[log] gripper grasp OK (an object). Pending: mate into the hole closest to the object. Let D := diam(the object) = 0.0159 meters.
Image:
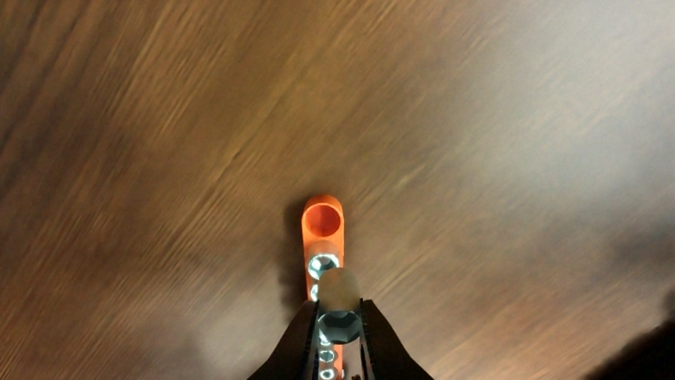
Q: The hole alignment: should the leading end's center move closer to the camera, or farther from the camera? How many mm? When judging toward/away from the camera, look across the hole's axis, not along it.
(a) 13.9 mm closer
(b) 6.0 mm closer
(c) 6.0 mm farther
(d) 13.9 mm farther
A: a
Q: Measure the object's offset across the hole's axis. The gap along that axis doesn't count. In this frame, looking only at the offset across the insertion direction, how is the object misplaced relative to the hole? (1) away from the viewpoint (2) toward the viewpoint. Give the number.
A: 1
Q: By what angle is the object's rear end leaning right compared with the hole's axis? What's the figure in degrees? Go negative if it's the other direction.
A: 0
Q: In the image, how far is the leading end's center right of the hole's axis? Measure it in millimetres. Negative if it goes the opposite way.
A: 6.9
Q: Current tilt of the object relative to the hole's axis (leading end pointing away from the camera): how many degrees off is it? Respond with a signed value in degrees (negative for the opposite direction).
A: -2
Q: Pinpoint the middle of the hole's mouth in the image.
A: [322, 221]
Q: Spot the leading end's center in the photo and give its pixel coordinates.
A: [338, 283]
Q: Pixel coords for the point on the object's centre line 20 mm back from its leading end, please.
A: [339, 326]
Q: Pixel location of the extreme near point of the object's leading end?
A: [338, 266]
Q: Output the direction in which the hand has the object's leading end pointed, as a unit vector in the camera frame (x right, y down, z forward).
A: [-0.02, -0.37, 0.93]
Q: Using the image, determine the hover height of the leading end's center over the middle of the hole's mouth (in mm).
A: 24.9 mm
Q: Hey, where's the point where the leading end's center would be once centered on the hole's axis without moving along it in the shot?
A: [320, 251]
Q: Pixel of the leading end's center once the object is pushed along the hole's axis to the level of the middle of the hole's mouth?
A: [337, 248]
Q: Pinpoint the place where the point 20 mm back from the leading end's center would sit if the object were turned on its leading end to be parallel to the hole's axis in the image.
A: [339, 325]
